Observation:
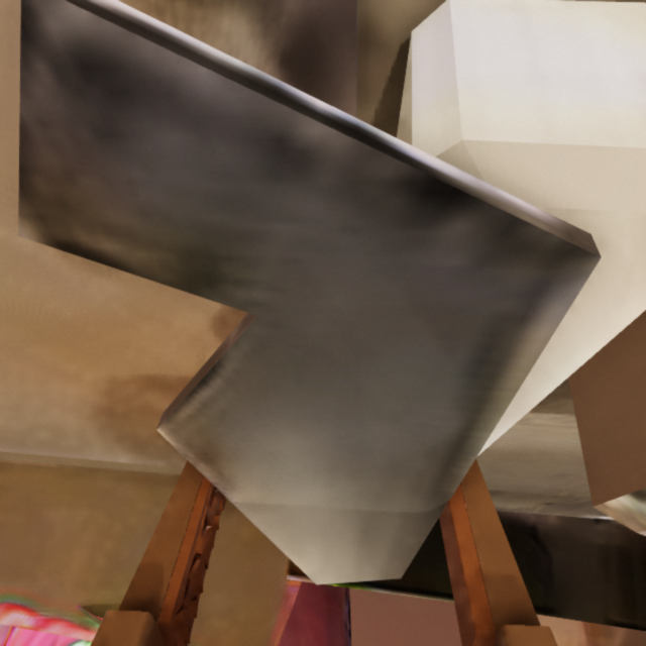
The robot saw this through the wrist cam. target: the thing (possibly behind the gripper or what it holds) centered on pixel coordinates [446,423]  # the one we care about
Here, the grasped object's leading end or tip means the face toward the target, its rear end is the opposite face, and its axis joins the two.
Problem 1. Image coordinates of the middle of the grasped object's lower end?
(320, 498)

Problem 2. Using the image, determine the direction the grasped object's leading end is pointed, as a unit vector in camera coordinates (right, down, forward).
[0.09, -0.78, 0.62]

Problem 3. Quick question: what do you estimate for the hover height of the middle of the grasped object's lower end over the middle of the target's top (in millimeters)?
16 mm

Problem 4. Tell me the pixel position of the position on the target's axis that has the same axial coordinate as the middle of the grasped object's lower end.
(450, 501)

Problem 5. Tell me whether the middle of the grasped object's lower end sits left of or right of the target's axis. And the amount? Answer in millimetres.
left, 28 mm

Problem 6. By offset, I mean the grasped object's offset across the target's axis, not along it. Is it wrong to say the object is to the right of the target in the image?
Yes

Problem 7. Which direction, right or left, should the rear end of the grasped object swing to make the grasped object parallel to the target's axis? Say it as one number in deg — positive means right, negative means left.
-1

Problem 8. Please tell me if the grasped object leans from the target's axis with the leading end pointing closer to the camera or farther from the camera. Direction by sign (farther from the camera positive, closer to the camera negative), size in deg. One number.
9

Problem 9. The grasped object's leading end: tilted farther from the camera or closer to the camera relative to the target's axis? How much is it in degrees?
farther, 9 degrees

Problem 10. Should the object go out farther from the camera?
No

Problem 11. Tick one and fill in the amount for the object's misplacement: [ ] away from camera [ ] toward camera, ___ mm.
Away from camera, 10 mm

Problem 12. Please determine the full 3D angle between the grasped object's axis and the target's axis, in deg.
9 degrees
